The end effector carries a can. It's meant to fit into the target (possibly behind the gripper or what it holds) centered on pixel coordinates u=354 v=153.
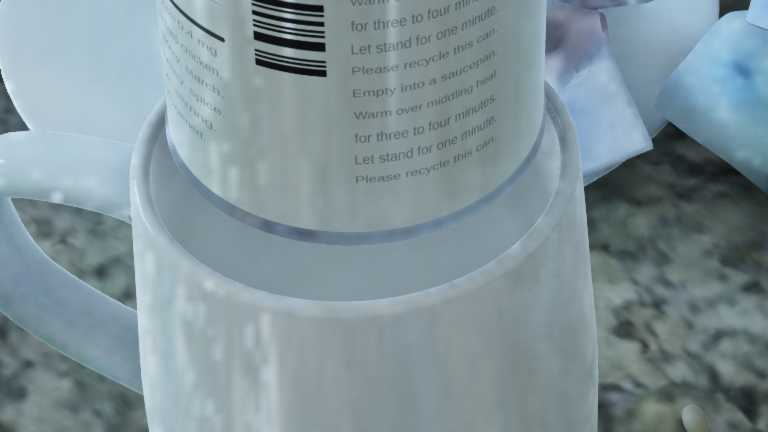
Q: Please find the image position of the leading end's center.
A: (355,114)
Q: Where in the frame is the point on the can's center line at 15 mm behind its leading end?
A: (353,56)
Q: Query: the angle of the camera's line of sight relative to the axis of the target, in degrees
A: 49
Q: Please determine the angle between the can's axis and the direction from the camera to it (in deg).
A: 49
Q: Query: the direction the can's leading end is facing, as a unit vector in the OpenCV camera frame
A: [0.02, 0.72, 0.69]
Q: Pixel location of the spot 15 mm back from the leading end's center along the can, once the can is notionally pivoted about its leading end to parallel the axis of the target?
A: (351,55)
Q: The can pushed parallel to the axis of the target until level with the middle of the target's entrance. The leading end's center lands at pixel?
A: (357,129)
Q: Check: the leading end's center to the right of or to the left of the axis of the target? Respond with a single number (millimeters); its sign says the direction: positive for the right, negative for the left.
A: +0.9
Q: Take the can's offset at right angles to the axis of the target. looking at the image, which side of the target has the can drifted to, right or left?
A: right
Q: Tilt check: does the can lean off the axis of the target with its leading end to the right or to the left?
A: Left
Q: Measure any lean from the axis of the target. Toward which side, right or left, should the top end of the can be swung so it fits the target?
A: left
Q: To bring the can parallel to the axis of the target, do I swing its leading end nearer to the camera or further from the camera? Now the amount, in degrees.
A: 1 degree nearer
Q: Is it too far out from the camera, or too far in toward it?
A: Too far out from the camera, 7.2 mm.
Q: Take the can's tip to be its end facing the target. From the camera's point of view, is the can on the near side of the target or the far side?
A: The far side.
